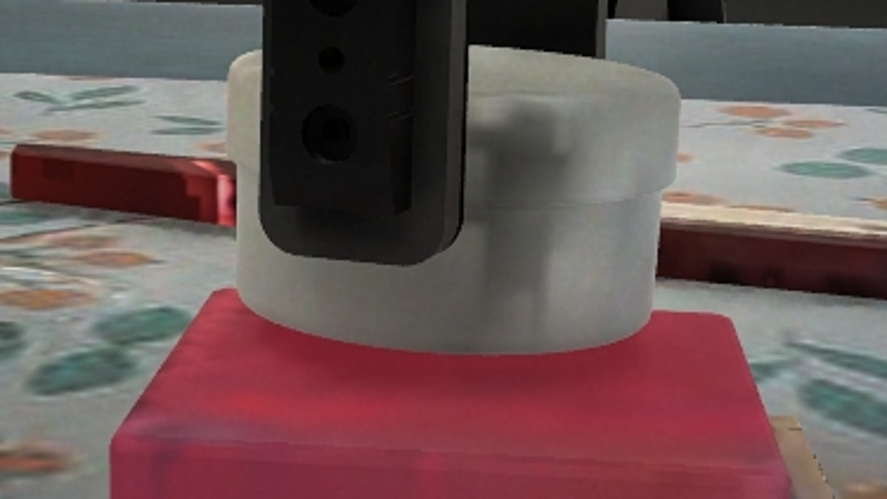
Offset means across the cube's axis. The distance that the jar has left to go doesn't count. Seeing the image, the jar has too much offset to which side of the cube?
The left
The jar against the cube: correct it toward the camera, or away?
toward the camera
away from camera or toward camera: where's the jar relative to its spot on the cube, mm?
away from camera, 15 mm
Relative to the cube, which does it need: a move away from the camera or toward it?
toward
